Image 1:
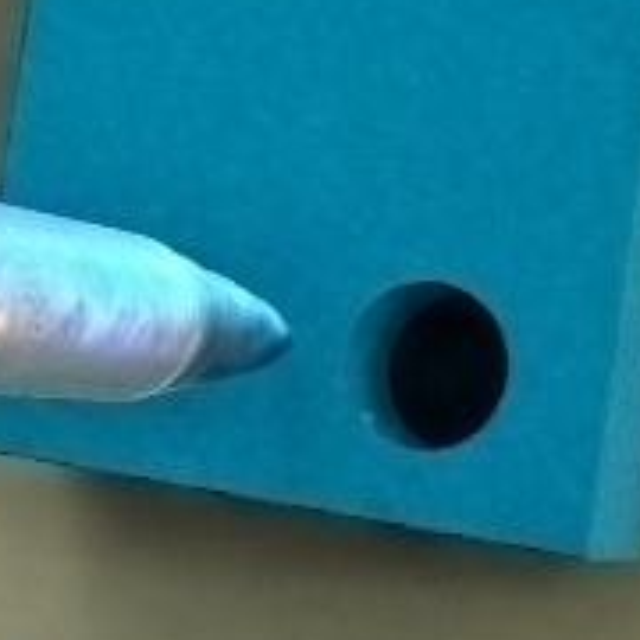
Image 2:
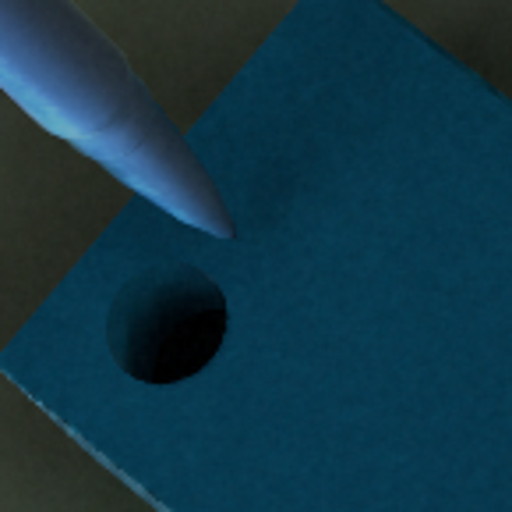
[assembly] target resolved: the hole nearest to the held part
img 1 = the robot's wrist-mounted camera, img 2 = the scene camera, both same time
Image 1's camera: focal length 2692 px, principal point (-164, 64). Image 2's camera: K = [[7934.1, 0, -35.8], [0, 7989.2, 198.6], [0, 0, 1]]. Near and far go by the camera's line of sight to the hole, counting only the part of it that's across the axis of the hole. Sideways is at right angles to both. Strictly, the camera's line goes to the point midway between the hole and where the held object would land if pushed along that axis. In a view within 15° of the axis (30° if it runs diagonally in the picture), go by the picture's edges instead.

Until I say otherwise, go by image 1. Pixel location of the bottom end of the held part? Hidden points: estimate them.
(287, 340)
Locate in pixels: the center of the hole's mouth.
(425, 365)
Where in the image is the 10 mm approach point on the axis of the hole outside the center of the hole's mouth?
(383, 355)
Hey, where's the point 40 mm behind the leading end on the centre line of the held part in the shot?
(63, 301)
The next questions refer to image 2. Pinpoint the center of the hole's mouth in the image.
(166, 322)
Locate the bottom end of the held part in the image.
(232, 235)
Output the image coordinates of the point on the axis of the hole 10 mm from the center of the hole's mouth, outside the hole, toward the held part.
(121, 277)
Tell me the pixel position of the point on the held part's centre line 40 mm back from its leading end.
(38, 42)
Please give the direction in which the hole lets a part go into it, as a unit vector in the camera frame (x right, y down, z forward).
[0.38, 0.37, 0.85]
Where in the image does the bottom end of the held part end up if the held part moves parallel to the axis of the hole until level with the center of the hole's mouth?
(238, 241)
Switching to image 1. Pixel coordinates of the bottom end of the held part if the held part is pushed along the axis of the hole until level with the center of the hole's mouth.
(294, 341)
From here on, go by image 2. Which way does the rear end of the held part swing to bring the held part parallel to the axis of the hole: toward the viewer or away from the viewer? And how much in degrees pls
Toward, 1°
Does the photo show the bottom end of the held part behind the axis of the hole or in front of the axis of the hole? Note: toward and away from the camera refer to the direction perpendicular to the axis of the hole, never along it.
Behind
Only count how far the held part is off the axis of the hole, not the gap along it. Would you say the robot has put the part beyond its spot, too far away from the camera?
Yes
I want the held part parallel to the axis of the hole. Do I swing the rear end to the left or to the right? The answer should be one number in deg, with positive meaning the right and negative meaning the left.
1
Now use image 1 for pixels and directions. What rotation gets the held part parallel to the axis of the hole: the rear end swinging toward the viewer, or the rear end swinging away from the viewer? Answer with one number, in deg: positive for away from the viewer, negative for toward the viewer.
1
